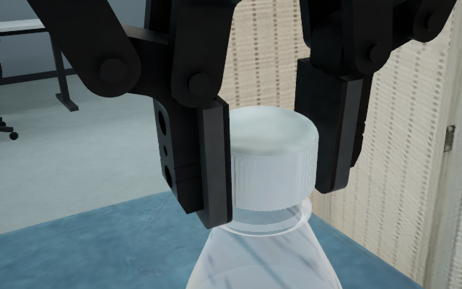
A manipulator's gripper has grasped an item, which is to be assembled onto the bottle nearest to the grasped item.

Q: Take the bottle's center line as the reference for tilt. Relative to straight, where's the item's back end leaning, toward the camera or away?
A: It's leaning toward the camera.

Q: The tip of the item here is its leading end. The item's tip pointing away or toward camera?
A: away

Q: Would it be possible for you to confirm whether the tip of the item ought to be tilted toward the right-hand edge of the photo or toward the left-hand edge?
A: It ought to be tilted toward the right-hand edge.

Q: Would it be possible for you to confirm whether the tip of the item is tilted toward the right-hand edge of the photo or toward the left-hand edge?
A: It is tilted toward the left-hand edge.

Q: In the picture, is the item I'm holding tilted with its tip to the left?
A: Yes
